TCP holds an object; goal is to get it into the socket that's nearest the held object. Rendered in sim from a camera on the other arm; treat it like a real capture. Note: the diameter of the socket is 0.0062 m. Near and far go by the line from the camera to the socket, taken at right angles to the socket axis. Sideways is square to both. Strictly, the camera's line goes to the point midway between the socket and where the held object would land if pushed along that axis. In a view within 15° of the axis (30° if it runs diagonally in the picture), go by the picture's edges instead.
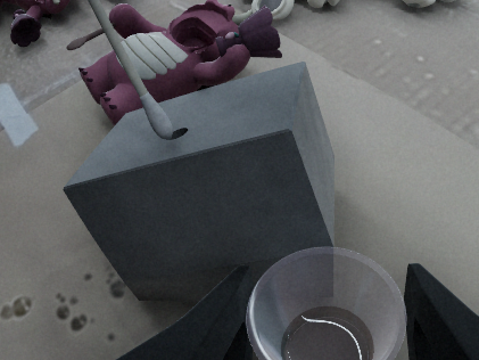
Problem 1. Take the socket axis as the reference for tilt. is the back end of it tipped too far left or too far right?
left
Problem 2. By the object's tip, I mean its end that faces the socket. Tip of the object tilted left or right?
Right
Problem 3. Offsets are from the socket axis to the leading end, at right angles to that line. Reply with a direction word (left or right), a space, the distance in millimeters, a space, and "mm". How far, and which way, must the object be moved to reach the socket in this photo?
right 3 mm
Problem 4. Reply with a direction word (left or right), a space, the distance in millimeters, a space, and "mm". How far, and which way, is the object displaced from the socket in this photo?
left 3 mm
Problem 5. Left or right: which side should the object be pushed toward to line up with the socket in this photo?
right
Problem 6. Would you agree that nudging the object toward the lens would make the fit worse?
Yes
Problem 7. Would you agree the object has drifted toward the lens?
Yes
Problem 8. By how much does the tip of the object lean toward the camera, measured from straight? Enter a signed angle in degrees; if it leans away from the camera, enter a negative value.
-3°
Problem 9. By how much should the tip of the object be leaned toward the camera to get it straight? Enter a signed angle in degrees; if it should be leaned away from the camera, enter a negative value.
3°
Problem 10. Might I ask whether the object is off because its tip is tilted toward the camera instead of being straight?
No
